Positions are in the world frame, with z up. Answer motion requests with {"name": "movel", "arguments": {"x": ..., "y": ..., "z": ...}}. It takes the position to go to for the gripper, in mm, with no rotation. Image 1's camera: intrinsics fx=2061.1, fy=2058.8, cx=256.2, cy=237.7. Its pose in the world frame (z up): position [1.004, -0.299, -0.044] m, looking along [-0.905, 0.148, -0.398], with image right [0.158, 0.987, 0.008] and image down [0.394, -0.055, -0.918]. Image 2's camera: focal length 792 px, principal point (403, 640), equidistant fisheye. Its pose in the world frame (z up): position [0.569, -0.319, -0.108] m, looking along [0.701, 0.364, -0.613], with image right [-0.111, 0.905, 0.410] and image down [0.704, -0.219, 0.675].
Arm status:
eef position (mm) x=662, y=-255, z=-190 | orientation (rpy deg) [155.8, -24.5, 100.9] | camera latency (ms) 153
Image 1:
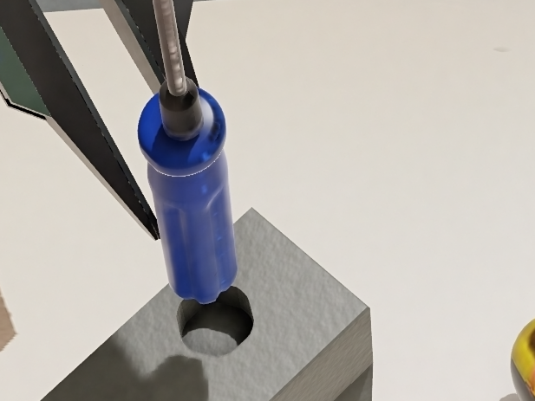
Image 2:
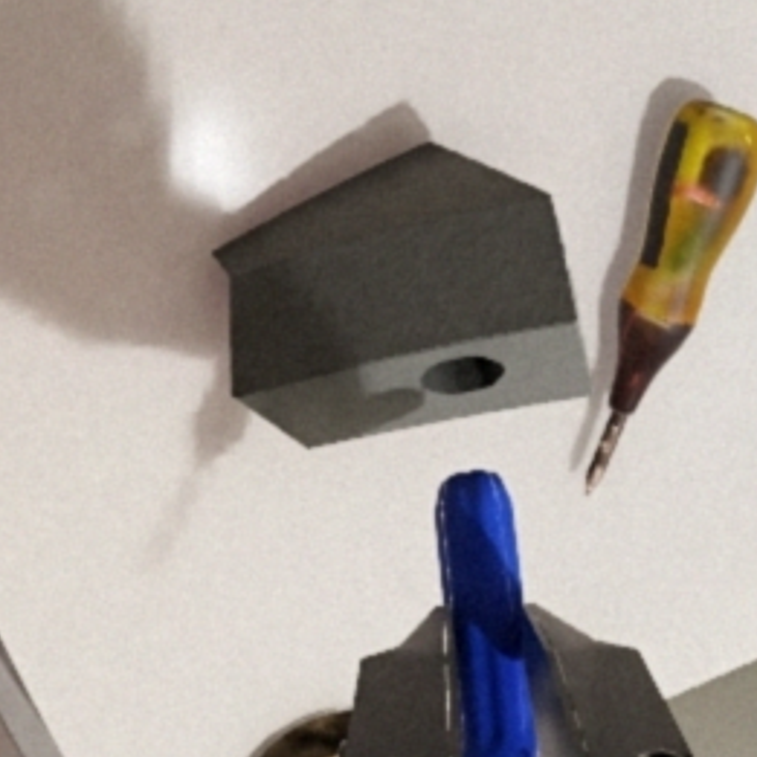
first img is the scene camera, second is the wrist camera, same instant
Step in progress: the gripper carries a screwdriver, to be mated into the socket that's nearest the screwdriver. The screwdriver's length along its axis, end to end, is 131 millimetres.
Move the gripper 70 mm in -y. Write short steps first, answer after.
Now at x=662, y=-255, z=-190
Move by x=0, y=-70, z=0
x: 662 + 0 = 662
y: -255 - 70 = -325
z: -190 + 0 = -190
So: {"name": "movel", "arguments": {"x": 662, "y": -325, "z": -190}}
